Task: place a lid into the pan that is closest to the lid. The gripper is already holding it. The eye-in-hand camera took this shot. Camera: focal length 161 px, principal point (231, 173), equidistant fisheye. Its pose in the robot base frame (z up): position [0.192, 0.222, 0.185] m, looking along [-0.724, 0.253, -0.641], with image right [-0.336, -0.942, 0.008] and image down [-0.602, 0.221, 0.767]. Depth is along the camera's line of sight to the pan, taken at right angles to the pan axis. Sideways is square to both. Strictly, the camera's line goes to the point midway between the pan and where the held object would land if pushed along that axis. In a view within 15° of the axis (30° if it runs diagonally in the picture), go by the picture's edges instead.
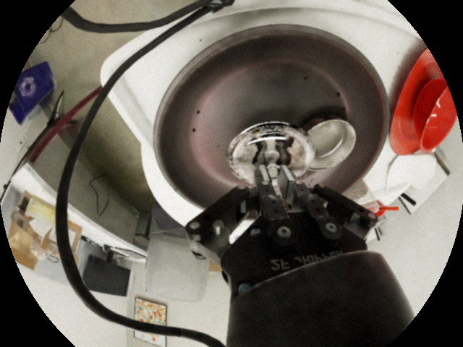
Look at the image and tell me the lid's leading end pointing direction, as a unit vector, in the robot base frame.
[-0.01, -0.08, -1.00]
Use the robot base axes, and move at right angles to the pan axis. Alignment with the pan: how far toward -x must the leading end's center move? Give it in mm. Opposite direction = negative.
29.2
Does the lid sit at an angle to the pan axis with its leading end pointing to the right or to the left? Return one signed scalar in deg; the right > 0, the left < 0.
4
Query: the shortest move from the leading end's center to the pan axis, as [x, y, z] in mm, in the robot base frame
[-29.2, -14.4, 0.0]
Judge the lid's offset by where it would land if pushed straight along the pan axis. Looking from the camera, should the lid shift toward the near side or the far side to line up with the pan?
Far side
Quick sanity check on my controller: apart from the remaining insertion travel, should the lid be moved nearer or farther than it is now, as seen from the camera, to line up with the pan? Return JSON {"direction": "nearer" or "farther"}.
{"direction": "farther"}
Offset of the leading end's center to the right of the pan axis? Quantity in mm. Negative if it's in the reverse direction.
-12.7
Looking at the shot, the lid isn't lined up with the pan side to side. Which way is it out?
Left
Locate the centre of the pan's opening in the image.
(285, 169)
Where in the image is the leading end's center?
(271, 159)
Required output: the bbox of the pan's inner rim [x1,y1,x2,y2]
[158, 33, 386, 220]
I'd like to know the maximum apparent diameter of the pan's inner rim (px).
233
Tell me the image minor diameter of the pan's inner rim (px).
184
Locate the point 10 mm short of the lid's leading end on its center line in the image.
(272, 166)
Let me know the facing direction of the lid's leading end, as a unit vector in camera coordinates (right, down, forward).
[0.07, -0.78, 0.63]
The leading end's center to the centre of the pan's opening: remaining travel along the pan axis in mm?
4.7 mm
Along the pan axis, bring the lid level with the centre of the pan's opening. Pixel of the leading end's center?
(270, 156)
